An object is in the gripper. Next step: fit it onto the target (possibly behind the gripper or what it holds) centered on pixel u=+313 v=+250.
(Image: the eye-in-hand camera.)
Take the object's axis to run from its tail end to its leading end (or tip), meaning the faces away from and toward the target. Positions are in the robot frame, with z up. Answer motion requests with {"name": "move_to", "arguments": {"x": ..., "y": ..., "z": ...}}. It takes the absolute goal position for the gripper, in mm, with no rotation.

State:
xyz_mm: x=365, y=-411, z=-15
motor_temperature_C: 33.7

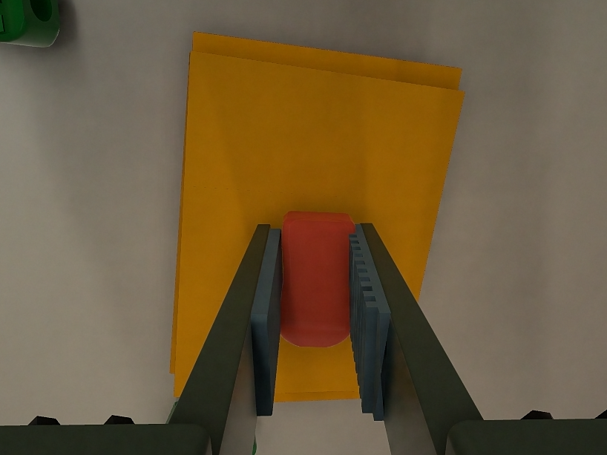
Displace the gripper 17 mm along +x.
{"name": "move_to", "arguments": {"x": 382, "y": -411, "z": -15}}

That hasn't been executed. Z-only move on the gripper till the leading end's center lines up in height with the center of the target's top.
{"name": "move_to", "arguments": {"x": 365, "y": -411, "z": -20}}

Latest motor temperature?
33.7 C
